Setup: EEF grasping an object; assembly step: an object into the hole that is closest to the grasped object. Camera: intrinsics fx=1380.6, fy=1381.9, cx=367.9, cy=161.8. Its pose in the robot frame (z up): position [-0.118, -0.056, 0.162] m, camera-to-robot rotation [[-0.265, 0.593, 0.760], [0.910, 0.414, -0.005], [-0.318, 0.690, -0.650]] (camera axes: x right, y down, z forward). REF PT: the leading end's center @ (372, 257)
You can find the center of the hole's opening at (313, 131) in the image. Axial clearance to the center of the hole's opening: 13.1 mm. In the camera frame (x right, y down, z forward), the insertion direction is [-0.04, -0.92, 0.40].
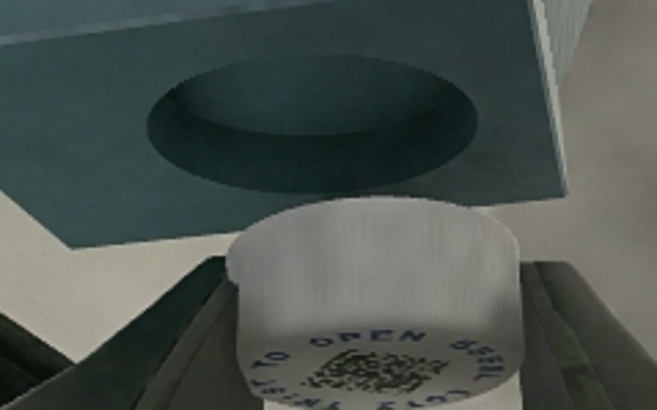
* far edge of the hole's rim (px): (317, 194)
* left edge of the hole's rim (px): (147, 136)
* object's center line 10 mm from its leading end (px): (375, 349)
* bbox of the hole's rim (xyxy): [146, 53, 477, 194]
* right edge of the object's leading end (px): (517, 253)
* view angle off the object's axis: 67.6°
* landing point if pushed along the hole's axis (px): (367, 142)
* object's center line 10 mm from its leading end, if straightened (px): (375, 351)
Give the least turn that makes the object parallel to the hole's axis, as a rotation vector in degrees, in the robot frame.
[-1, 3, -1]
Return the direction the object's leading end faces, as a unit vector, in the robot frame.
[-0.18, -0.40, -0.90]
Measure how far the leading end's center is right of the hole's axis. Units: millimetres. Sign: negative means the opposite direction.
5.8
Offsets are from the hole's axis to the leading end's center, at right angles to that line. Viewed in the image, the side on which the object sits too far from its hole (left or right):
Right
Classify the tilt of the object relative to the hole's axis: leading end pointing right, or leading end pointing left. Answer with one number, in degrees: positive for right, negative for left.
0.1
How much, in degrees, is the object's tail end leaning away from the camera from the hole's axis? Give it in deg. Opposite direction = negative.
-2.9
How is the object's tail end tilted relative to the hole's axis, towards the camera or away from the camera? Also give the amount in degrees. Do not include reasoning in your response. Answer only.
towards, 2.9°
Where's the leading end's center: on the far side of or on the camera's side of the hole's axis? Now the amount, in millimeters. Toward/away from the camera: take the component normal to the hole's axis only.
far side, 3.2 mm
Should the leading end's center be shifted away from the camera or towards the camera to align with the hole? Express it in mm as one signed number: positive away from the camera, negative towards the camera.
-3.2
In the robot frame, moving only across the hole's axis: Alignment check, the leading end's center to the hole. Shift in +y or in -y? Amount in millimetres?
-y, 5.7 mm
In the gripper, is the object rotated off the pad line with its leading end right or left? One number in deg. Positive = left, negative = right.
1.5
